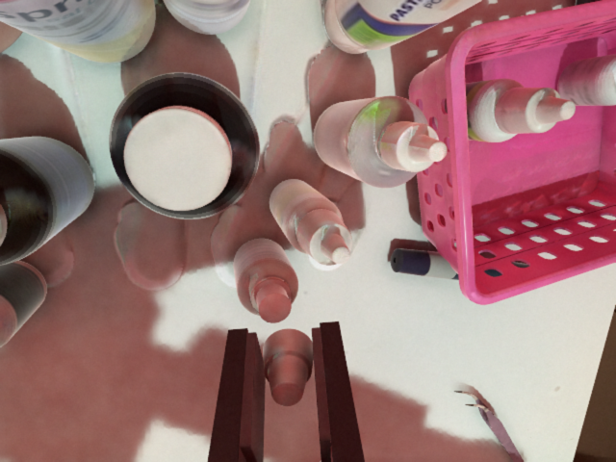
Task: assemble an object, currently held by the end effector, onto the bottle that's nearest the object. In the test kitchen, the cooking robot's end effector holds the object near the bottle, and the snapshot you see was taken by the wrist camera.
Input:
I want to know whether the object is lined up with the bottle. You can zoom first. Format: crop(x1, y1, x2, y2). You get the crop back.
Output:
crop(180, 270, 360, 450)
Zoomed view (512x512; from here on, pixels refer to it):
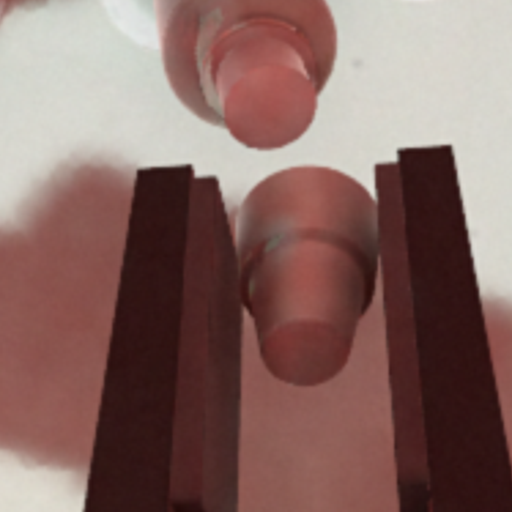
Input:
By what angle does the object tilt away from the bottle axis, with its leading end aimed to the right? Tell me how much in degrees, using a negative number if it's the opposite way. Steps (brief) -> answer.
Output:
Leading end at (309, 225)
20 mm back along its center line: (305, 329)
If it were straight, that would be at (340, 324)
The difference has a component of 35.0 px to the left
At about 8.57 px/mm, that's 35.0 / 8.57 = 4.1 mm
Its rear end leans asin(4.1 / 20) = 12° that way, so its leading end points to the right
Final answer: 12
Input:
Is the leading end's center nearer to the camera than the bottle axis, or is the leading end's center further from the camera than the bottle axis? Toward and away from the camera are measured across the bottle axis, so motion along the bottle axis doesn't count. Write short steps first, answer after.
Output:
Leading end at (309, 225), bottle at (270, 108)
Gap along the axis ≈ 21.0 mm
Pushed straight on, it lands at (283, 146)
Its miss has a component of 40.6 px further from the camera
Scale that way ≈ 5.72 px/mm
Offset = 40.6 / 5.72 = 7.1 mm
Final answer: further
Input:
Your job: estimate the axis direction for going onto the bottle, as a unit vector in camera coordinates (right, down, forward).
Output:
[-0.24, -0.29, 0.93]
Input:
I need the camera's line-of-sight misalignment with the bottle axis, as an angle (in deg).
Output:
30°
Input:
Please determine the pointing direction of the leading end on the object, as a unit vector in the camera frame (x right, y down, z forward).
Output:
[-0.03, -0.31, 0.95]
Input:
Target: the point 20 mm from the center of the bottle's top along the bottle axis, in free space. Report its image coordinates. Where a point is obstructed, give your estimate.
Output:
(293, 179)
